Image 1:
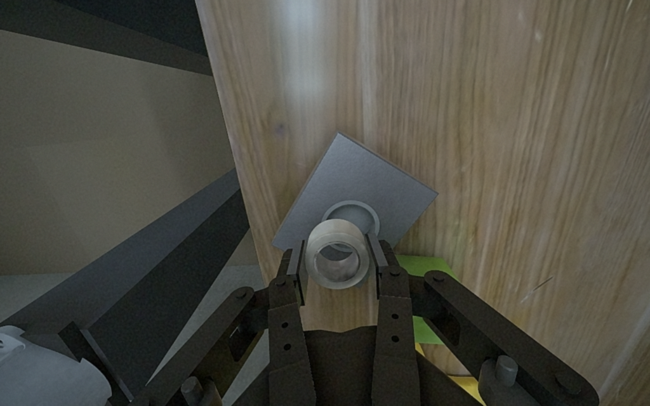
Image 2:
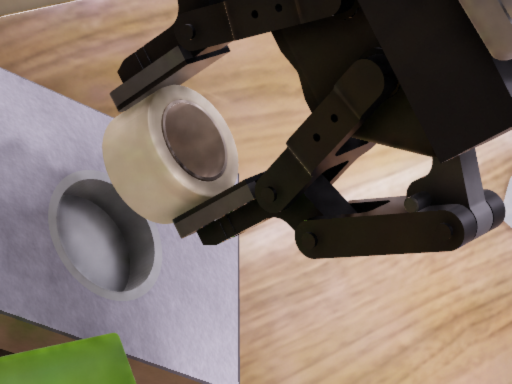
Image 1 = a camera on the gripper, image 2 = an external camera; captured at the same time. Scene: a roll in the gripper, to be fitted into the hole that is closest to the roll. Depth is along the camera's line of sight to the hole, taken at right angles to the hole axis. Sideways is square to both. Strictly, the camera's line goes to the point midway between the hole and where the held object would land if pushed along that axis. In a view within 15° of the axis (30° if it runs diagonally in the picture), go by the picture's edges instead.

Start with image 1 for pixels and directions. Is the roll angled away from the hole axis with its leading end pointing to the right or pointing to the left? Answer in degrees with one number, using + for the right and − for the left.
-0.9

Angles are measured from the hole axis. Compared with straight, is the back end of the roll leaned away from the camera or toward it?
Toward the camera

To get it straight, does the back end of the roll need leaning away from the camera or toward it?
Away from the camera

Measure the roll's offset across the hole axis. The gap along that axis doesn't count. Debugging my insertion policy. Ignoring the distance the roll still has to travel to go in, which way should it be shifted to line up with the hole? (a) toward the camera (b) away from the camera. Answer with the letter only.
b

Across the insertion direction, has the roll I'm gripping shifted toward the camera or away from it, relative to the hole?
It has shifted toward the camera.

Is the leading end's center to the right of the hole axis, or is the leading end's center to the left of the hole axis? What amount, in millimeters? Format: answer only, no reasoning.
Left, 11.6 mm

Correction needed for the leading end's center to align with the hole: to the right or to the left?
Right
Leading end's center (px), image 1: [336, 244]
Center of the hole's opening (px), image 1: [350, 227]
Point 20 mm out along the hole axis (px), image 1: [351, 240]
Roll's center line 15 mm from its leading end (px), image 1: [336, 255]
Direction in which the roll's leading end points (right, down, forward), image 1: [0.02, -0.31, 0.95]
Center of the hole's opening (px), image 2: [106, 234]
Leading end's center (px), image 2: [147, 169]
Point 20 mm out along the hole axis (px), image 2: [143, 211]
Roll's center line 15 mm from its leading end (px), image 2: [178, 150]
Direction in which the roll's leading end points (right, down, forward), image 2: [-0.71, 0.40, 0.58]
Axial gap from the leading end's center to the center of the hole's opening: 28.0 mm
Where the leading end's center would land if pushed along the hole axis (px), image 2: [96, 202]
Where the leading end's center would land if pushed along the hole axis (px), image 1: [335, 225]

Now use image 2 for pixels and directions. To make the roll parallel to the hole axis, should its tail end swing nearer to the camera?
Yes

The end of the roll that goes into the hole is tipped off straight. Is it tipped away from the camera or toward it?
toward
